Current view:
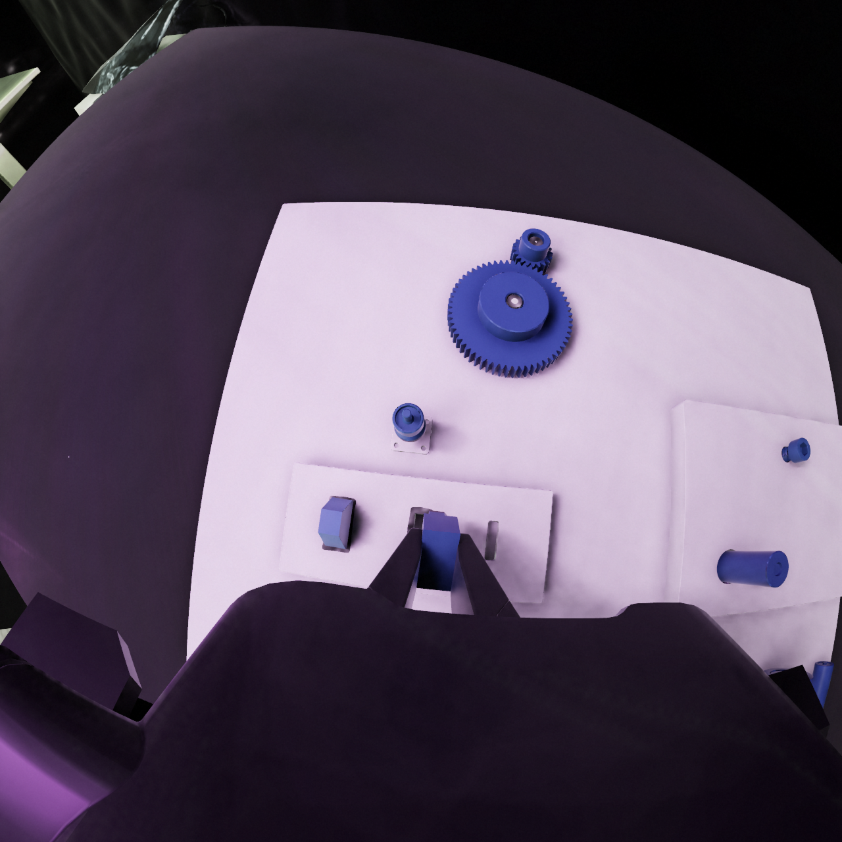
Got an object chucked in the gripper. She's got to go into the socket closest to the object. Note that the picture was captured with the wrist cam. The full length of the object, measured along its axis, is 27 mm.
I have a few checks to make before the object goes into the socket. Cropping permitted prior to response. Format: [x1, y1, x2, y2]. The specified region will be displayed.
[380, 480, 480, 580]
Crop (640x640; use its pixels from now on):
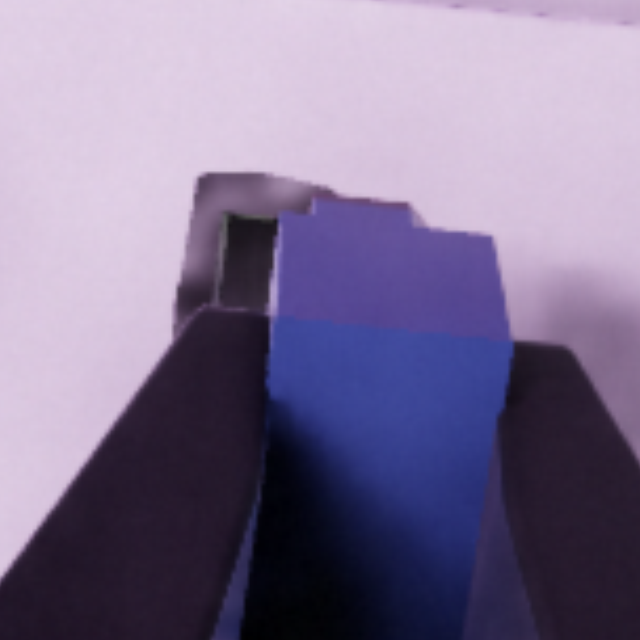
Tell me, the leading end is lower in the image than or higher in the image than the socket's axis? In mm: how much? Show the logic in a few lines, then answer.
Leading end at (360, 330), socket at (278, 353)
Gap along the axis ≈ 18.7 mm
Pushed straight in, it lands at (361, 328)
Its miss has a component of 25.5 px up in the image
Scale that way ≈ 15.0 px/mm
Offset = 25.5 / 15.0 = 1.7 mm
Final answer: 1.7 mm higher
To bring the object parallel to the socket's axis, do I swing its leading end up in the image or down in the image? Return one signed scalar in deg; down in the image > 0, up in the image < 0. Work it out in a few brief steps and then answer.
Leading end at (360, 330)
20 mm back along its center line: (365, 467)
If it were straight, that would be at (359, 333)
The difference has a component of 134.9 px down in the image
At about 19.02 px/mm, that's 134.9 / 19.02 = 7.1 mm
Its tail end leans asin(7.1 / 20) = 21° that way, so its leading end points up in the image
Final answer: 21
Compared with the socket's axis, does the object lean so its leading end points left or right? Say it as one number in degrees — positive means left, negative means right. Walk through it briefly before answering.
Leading end at (360, 330)
20 mm back along its center line: (365, 467)
If it were straight, that would be at (359, 333)
The difference has a component of 5.8 px right
At about 19.3 px/mm, that's 5.8 / 19.3 = 0.3 mm
Its tail end leans asin(0.3 / 20) = 1° that way, so its leading end points left
Final answer: 1
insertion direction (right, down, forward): [0.04, 0.25, 0.97]
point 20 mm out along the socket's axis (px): (266, 359)
